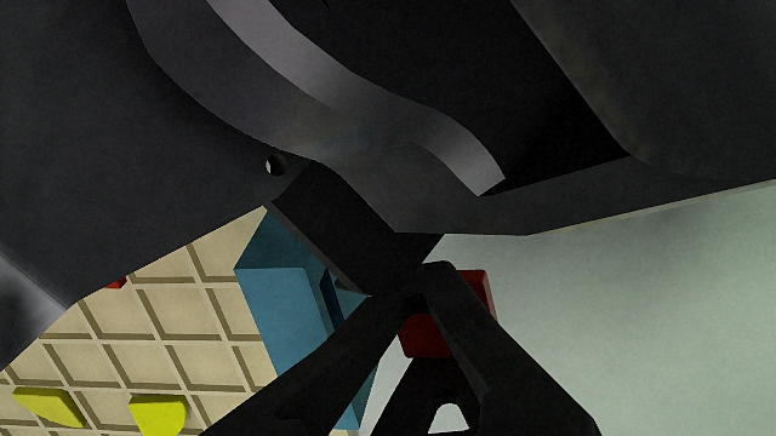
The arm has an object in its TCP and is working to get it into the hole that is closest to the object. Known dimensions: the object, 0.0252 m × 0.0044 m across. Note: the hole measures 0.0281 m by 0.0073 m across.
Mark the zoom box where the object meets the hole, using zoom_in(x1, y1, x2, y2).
zoom_in(200, 96, 540, 436)
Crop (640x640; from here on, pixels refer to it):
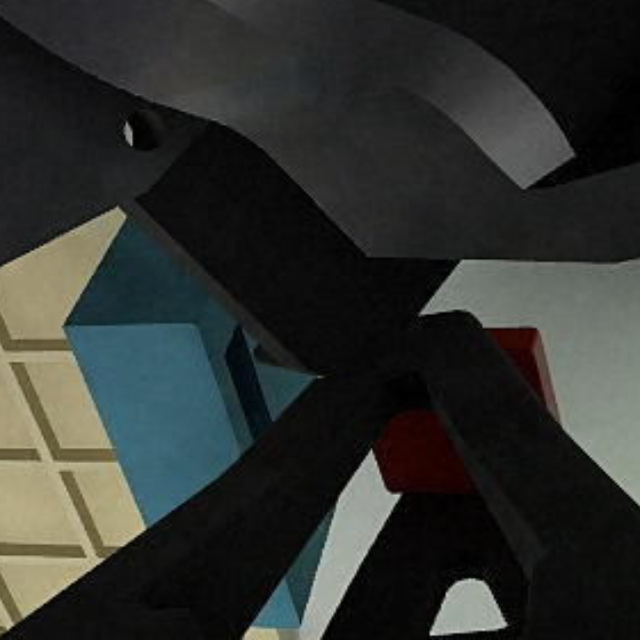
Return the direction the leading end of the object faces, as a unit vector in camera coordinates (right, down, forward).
[-0.93, 0.05, 0.37]
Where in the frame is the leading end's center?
(367,415)
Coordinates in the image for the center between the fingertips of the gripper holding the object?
(443,402)
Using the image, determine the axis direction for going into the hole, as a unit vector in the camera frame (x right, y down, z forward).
[-0.96, 0.04, 0.29]
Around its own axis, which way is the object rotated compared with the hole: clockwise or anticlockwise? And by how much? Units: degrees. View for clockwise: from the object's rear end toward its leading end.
1° clockwise
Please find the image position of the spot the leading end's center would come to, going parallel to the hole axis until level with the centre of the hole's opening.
(246,416)
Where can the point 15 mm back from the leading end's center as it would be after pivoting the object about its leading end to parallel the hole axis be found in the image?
(478,414)
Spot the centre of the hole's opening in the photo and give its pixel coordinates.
(257,414)
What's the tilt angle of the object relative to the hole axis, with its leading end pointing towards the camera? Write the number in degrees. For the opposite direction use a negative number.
-5
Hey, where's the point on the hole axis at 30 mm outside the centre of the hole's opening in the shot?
(469,413)
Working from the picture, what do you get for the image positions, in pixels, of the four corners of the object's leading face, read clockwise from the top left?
(347,331), (394,472), (386,495), (338,352)
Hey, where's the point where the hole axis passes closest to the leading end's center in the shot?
(376,413)
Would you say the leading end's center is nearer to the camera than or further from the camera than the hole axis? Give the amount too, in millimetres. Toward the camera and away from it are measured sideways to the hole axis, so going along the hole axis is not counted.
4.1 mm nearer
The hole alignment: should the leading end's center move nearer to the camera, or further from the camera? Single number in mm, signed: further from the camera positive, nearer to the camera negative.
4.1
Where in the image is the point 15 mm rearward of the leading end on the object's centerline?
(476,415)
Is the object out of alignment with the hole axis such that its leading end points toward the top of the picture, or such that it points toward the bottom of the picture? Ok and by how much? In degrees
0°
